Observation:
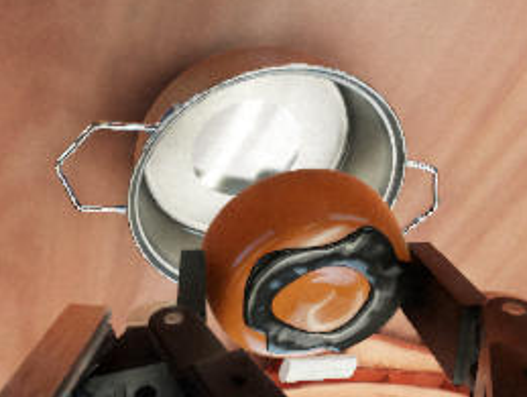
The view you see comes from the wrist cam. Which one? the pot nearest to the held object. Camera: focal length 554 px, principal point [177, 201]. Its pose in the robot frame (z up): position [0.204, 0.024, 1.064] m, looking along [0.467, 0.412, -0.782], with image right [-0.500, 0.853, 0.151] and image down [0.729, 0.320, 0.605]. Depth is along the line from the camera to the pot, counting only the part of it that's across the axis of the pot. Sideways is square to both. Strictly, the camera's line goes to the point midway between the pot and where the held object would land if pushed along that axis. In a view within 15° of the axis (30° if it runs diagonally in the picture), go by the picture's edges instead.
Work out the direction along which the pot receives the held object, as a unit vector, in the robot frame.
[0.00, 0.00, -1.00]
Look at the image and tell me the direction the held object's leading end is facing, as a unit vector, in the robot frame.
[0.00, 0.01, -1.00]
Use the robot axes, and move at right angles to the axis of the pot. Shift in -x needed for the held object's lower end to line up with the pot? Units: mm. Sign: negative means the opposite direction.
-0.4
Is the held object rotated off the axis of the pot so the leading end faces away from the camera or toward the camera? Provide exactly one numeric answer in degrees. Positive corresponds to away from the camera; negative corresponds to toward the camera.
+0.5
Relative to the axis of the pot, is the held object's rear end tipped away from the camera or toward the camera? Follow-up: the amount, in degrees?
Toward, 0.5°
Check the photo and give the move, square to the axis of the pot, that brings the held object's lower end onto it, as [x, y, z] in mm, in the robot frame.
[0.4, -0.1, 0.0]
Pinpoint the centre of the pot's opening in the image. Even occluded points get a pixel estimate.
[268, 199]
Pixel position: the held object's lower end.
[289, 241]
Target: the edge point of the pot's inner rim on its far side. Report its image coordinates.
[307, 281]
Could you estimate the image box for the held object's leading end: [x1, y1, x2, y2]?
[200, 165, 377, 304]
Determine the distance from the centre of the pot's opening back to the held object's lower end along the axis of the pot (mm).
22.6 mm
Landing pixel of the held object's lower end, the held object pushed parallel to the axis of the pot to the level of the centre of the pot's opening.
[269, 198]
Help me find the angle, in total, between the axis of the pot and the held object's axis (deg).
0.5°
